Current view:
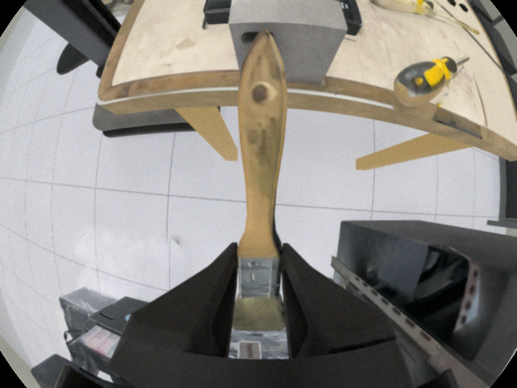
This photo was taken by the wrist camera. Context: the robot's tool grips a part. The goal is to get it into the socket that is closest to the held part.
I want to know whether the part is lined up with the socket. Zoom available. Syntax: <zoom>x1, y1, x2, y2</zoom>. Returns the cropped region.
<zoom>180, 0, 340, 160</zoom>
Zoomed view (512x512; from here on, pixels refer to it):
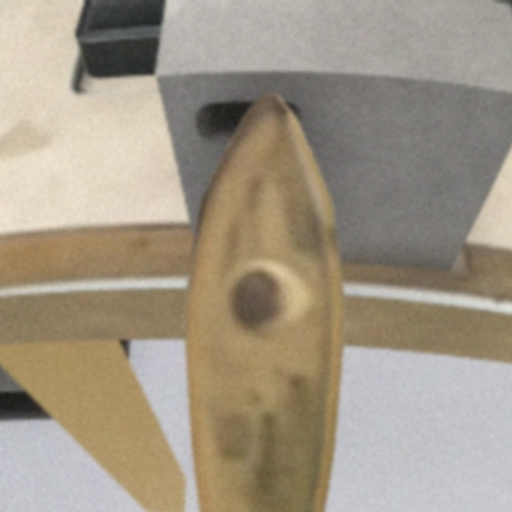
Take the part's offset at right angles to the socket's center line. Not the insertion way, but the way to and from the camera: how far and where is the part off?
8.1 mm too close to the camera
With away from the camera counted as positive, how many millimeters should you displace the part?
8.1 mm
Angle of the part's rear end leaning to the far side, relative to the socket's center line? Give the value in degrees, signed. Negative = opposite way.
18.0
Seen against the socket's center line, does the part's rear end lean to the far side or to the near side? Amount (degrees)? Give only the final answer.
Far side, 18.0°
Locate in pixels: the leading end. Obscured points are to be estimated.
(269, 98)
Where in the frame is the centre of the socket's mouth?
(248, 121)
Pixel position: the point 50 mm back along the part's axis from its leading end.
(264, 419)
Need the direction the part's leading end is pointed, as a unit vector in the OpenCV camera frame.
[0.01, -0.95, -0.31]
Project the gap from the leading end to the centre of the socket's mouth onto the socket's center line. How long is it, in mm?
2.2 mm
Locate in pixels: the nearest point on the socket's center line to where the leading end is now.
(248, 131)
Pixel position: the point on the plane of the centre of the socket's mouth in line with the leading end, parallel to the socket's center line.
(269, 88)
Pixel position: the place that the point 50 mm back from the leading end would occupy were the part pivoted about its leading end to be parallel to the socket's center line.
(266, 400)
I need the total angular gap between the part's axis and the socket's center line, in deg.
18.0°
